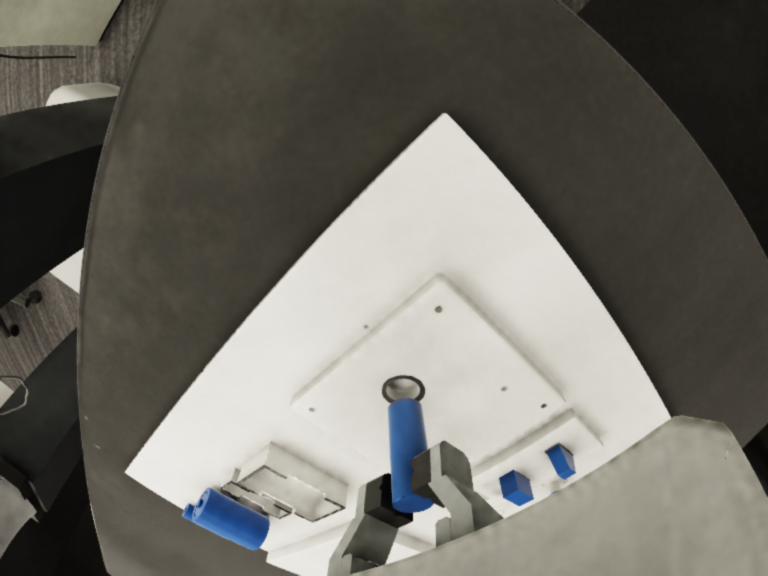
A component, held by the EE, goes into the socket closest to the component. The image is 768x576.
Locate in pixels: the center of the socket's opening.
[403, 391]
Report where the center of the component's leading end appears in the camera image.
[404, 408]
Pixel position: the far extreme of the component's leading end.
[404, 419]
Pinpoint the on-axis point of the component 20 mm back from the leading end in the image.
[408, 443]
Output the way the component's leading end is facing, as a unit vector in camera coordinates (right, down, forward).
[-0.04, -0.52, 0.85]
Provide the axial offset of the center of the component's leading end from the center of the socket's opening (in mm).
17.9 mm
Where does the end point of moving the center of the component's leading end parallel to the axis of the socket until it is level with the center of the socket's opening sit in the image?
[404, 382]
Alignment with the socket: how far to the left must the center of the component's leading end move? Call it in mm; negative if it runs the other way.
0.6
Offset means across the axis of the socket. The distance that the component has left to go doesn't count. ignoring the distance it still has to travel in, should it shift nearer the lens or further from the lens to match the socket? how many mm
further from the lens, 5.8 mm
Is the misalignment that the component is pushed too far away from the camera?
No
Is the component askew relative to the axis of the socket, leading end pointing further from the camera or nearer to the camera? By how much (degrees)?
nearer, 3°
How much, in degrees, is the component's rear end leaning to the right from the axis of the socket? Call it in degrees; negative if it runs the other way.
4
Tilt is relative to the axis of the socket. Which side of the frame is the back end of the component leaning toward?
Right
